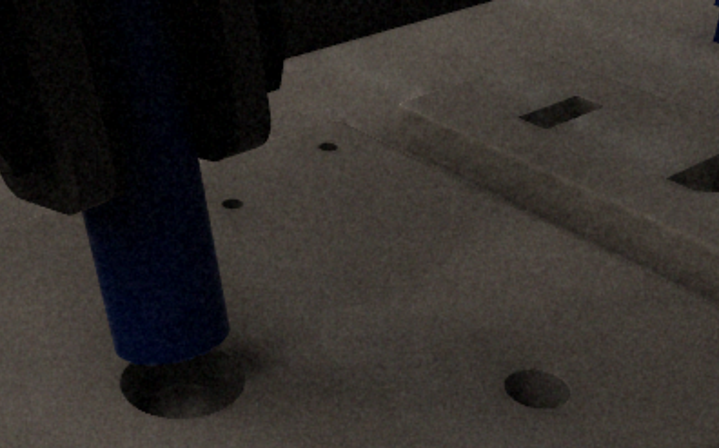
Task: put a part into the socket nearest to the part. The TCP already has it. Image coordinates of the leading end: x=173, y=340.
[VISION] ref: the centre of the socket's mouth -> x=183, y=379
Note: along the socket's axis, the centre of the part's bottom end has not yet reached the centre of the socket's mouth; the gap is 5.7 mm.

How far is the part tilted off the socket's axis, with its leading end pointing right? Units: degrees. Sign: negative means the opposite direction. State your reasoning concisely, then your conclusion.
Leading end at x=173, y=340
30 mm back along its center line: x=127, y=127
If it were straight, that would be at x=163, y=138
The difference has a component of 36.0 px left
At about 8.1 px/mm, that's 36.0 / 8.1 = 4.4 mm
Its back end leans asin(4.4 / 30) = 8° that way, so its leading end points right
Final answer: 8

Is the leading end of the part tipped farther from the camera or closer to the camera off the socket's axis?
closer

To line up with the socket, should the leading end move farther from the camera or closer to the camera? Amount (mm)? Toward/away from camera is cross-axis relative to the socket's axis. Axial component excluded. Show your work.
Leading end at x=173, y=340, socket at x=183, y=379
Gap along the axis ≈ 5.7 mm
Pushed straight in, it lands at x=174, y=373
Its miss has a component of 6.0 px farther from the camera
Scale that way ≈ 4.23 px/mm
Offset = 6.0 / 4.23 = 1.4 mm
Final answer: closer, 1.4 mm

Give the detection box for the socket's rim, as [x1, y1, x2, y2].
[121, 344, 244, 417]

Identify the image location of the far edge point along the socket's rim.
x=181, y=343

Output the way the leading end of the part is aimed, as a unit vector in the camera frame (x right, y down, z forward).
[0.15, 0.89, 0.43]

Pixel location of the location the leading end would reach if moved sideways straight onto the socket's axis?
x=181, y=346
